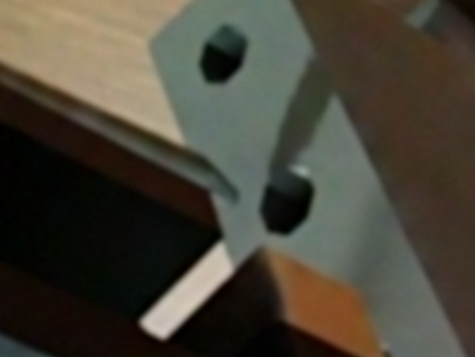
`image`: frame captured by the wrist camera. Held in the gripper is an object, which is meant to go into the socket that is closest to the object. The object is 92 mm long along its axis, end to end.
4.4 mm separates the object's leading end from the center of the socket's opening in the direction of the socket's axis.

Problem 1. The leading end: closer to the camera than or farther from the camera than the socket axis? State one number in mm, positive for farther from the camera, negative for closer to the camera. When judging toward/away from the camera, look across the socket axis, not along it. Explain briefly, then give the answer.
Leading end at [234, 198], socket at [286, 201]
Gap along the axis ≈ 4.4 mm
Pushed straight in, it lands at [257, 210]
Its miss has a component of 22.8 px farther from the camera
Scale that way ≈ 5.53 px/mm
Offset = 22.8 / 5.53 = 4.1 mm
Answer: 4.1
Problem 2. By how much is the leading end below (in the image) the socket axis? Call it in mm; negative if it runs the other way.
2.8
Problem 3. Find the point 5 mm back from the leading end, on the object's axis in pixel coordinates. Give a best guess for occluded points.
[205, 185]
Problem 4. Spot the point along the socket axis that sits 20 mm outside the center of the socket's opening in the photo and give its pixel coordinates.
[177, 144]
